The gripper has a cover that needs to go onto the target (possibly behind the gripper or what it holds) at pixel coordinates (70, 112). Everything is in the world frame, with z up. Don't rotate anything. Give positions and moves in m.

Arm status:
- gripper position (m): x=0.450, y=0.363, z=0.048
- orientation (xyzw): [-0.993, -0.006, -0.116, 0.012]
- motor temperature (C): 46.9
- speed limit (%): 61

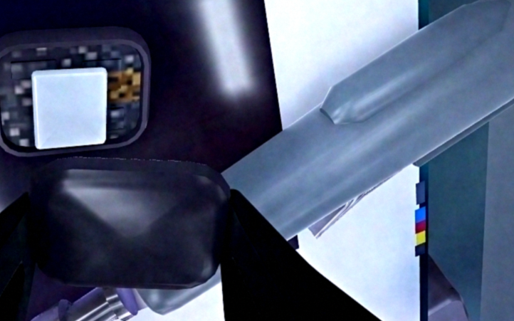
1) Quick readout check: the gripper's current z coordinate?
0.048 m

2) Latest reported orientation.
[-0.993, -0.006, -0.116, 0.012]

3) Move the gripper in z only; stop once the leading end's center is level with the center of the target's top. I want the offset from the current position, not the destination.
x=0.000, y=0.000, z=-0.035

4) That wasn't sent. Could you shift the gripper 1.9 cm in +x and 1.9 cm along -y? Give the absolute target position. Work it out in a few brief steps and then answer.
Now at x=0.450, y=0.363, z=0.048
Move by x=0.019, y=-0.019, z=0.000
x: 0.450 + 0.019 = 0.469
y: 0.363 - 0.019 = 0.344
z: 0.048 + 0.000 = 0.048
Answer: x=0.469, y=0.344, z=0.048
